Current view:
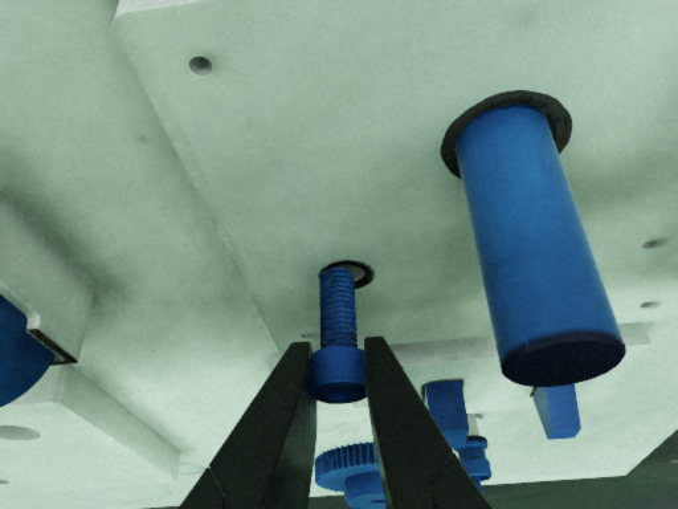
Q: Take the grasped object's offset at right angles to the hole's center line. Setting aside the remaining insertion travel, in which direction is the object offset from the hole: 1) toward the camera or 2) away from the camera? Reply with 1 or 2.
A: 1
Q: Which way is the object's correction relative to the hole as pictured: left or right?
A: Right
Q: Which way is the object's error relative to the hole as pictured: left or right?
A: Left
